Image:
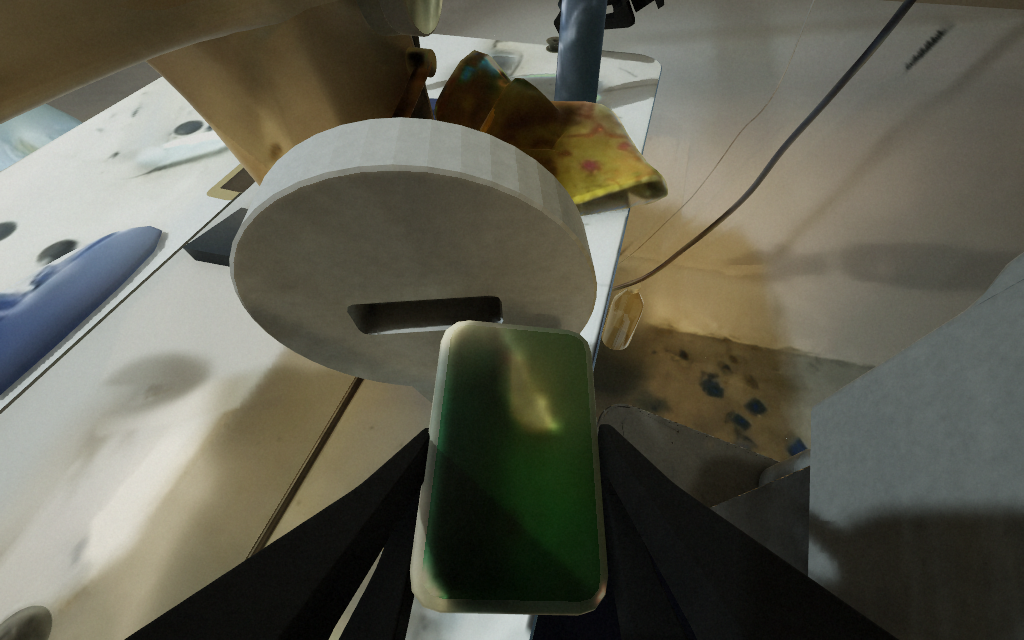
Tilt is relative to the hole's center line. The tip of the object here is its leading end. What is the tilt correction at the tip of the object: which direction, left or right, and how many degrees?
Left, 5°
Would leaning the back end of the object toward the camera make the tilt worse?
No
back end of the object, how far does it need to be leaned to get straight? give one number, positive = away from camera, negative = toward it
-5°
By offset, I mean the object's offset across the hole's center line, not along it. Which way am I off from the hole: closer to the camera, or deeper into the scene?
Closer to the camera.
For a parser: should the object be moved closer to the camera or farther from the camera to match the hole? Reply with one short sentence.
It should be moved farther from the camera.
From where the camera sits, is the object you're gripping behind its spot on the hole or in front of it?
In front
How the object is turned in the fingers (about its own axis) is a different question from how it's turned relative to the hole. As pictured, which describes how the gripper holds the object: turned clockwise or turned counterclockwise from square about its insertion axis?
It's held turned clockwise from square.
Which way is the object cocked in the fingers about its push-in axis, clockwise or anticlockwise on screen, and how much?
clockwise, 9°
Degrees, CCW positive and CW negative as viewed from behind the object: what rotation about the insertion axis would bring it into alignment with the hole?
10°
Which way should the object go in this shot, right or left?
It should go left.
